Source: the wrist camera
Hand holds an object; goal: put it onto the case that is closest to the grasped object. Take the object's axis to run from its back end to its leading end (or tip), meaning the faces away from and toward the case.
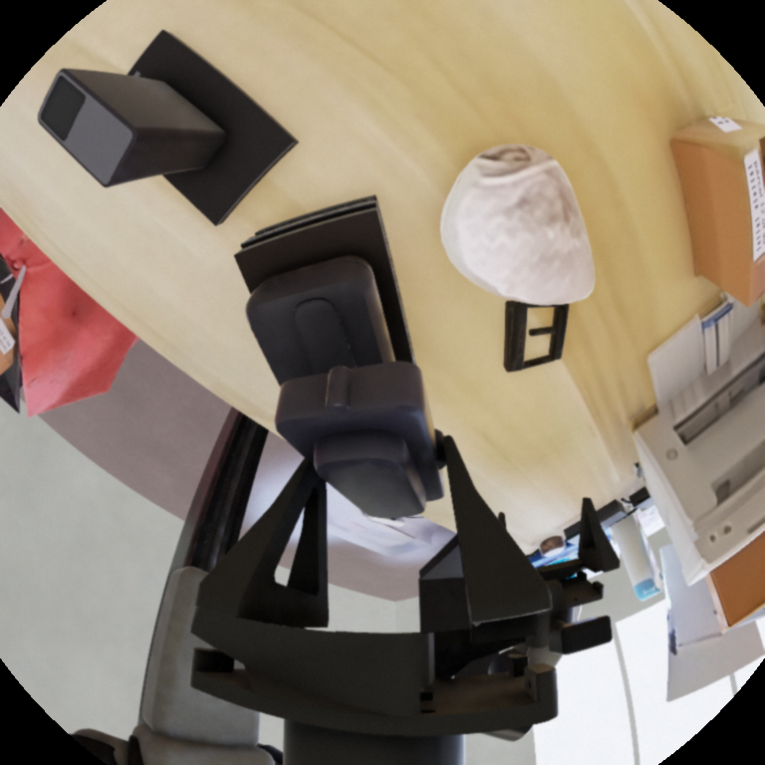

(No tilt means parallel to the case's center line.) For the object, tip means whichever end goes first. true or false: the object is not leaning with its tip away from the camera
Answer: true
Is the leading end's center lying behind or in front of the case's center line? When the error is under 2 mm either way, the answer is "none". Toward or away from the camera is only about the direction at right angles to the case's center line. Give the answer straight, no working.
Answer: In front
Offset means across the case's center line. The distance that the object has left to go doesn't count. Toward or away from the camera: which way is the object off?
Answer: Toward the camera
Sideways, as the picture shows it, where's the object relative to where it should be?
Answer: Too far right
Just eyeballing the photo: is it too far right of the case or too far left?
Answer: It's too far right.
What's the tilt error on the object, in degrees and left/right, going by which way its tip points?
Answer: 2° left
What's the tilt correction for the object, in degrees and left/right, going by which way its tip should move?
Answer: 2° right
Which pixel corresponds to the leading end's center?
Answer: [379, 441]
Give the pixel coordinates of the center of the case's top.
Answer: [338, 381]
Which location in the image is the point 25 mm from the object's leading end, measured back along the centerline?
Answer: [380, 496]
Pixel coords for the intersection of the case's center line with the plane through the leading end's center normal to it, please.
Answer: [329, 444]
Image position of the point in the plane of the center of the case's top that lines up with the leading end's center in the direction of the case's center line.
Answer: [379, 377]
